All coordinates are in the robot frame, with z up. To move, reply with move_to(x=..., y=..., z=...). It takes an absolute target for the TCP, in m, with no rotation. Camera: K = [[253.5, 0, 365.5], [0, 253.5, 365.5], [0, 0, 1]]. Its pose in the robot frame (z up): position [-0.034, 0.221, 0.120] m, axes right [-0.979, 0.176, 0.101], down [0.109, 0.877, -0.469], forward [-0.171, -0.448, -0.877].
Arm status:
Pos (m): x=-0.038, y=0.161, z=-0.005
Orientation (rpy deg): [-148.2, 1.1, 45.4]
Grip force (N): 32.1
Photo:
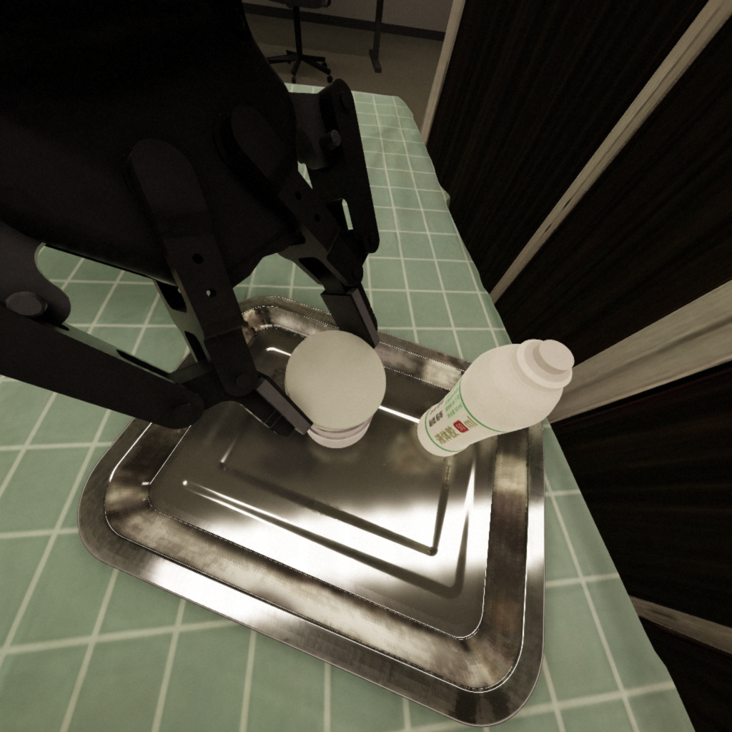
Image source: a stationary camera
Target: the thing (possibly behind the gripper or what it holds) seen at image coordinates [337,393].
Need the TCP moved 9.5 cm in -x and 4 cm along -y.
move_to(x=-0.133, y=0.121, z=-0.005)
